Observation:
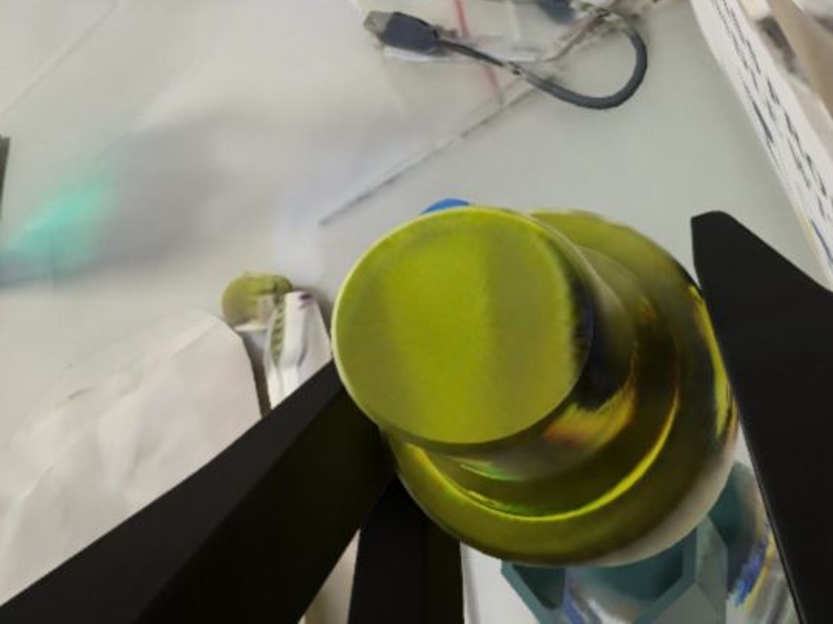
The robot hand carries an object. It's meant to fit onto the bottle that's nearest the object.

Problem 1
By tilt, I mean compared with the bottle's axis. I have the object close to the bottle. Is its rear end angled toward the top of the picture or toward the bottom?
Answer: Bottom

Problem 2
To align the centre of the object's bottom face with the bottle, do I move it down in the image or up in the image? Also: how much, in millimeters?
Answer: down, 5 mm

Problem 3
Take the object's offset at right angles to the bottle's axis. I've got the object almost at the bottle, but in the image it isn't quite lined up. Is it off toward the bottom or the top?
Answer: top

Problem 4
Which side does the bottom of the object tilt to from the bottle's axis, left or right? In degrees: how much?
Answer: left, 4°

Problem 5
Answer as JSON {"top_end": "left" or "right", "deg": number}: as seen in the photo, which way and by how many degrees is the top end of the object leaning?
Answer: {"top_end": "right", "deg": 4}

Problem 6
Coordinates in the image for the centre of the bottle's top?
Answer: (599, 536)

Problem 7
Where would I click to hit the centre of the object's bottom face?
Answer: (589, 410)

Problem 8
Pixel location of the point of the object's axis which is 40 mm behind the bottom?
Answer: (494, 350)

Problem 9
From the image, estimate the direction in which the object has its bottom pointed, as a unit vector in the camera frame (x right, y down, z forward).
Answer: [0.24, 0.27, 0.93]

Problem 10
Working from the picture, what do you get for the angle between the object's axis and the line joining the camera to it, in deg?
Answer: 11°

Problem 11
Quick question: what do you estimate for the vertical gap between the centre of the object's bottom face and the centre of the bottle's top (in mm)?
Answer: 26 mm

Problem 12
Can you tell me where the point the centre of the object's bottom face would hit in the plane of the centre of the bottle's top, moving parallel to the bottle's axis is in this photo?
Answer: (644, 490)

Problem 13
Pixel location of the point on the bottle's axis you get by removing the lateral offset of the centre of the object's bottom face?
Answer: (535, 463)

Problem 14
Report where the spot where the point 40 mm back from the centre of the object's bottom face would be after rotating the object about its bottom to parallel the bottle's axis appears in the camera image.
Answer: (454, 215)
